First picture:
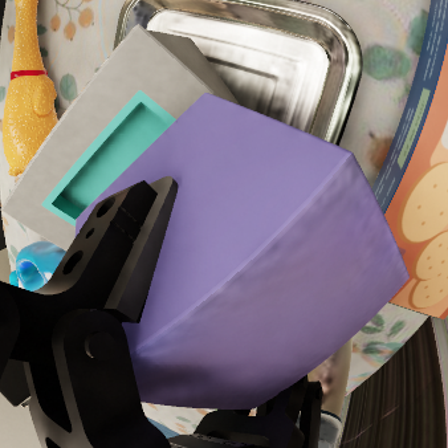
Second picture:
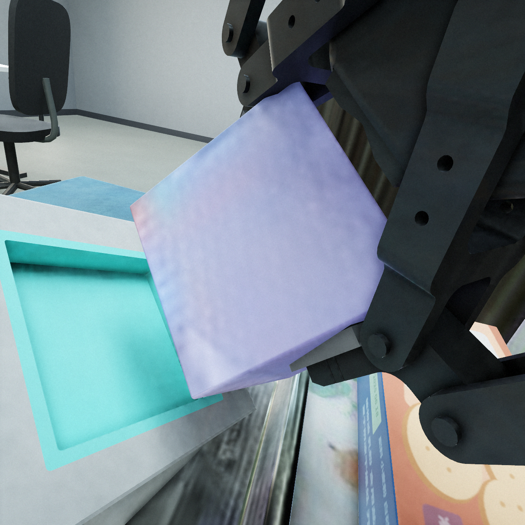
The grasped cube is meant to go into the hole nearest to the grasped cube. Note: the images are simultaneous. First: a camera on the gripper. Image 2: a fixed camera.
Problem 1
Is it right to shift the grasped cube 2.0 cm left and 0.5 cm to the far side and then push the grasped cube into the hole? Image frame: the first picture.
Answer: No. Tilt the grasped cube's tail end 4 degrees left, pivoting on its leading end. Twist it 4 degrees counterclockwise, as seen from its tail end. Then make that move, and push it straight in.

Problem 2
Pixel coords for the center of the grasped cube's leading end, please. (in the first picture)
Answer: (199, 208)

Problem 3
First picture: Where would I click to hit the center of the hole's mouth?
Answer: (147, 195)

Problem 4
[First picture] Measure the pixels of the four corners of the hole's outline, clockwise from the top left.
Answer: (135, 97), (240, 182), (158, 265), (51, 204)

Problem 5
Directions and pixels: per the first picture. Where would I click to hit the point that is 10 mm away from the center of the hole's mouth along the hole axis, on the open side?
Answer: (150, 205)

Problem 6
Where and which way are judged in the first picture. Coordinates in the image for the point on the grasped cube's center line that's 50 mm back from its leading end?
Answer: (257, 291)

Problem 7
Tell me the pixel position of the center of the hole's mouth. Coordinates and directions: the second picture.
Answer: (125, 328)

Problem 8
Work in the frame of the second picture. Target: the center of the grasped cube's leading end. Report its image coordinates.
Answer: (218, 303)

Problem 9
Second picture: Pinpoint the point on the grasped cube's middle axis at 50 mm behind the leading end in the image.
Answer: (326, 238)

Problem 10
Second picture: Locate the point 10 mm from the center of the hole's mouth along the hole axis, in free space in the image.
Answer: (141, 316)

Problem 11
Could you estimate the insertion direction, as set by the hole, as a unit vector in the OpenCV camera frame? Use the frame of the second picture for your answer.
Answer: [-0.77, 0.52, 0.37]

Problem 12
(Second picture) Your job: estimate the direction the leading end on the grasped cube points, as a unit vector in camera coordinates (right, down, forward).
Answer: [-0.81, 0.50, 0.31]

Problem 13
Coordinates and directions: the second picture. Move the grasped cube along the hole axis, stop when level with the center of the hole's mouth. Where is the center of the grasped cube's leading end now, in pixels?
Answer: (167, 337)

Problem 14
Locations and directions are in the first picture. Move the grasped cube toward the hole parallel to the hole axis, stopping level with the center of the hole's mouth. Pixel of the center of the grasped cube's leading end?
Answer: (182, 175)
